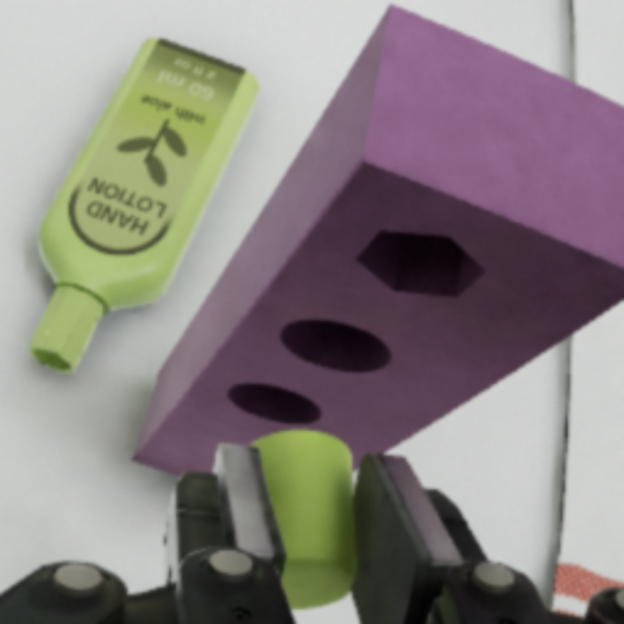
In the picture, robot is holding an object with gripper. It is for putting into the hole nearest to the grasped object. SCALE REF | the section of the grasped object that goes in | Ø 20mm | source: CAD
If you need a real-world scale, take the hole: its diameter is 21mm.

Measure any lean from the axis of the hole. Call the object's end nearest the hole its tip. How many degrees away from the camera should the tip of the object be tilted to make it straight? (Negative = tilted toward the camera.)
-15°

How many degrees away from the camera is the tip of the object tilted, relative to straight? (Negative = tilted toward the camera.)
15°

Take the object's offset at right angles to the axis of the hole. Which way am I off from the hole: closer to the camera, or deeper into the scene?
Closer to the camera.

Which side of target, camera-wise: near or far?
Near.

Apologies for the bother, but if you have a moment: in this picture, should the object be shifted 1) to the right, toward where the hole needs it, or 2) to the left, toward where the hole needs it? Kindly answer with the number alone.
1

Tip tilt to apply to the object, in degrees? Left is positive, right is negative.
-15°

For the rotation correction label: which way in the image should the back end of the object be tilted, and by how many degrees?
Left, 15°

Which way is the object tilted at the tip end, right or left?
Left
